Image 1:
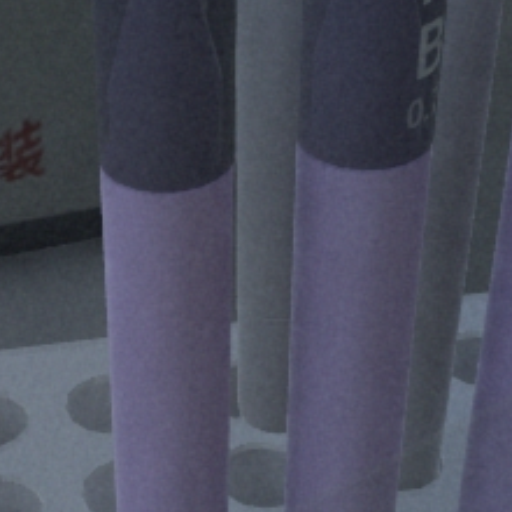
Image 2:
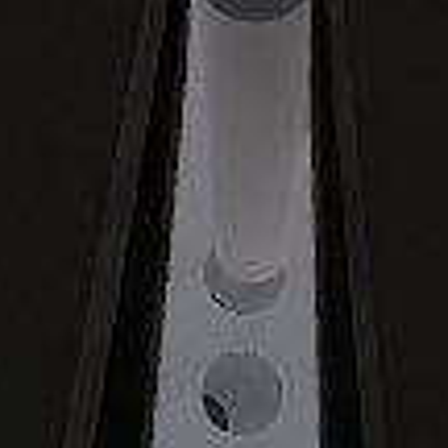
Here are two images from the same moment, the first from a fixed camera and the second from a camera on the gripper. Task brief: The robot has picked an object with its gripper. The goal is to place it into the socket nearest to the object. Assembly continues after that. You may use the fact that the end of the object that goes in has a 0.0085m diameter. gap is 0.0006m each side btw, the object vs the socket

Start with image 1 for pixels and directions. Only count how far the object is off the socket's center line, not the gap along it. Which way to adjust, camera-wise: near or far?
Near.
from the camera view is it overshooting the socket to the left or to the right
to the right
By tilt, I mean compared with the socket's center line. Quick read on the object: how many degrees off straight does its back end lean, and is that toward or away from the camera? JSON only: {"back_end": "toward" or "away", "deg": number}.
{"back_end": "away", "deg": 9}
